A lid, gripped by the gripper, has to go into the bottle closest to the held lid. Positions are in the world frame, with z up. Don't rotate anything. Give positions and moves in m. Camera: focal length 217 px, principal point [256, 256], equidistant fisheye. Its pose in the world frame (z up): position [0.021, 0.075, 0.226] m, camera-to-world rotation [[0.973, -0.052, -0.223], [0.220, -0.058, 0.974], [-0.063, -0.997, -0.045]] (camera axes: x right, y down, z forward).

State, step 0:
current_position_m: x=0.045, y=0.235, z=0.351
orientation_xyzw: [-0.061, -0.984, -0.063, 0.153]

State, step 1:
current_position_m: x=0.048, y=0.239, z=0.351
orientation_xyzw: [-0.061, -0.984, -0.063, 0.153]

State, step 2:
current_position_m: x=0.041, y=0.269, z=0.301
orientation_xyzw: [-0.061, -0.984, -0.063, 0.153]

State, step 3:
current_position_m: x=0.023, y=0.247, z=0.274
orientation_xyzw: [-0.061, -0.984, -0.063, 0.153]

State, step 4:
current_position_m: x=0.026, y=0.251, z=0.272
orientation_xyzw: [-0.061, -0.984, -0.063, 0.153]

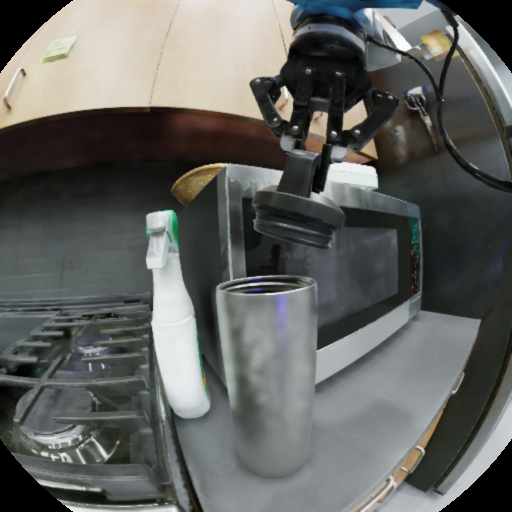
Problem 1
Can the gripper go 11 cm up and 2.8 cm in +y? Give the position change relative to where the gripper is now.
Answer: x=0.000, y=0.028, z=0.110
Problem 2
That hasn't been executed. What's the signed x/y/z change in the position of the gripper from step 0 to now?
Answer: x=-0.019, y=0.016, z=-0.079
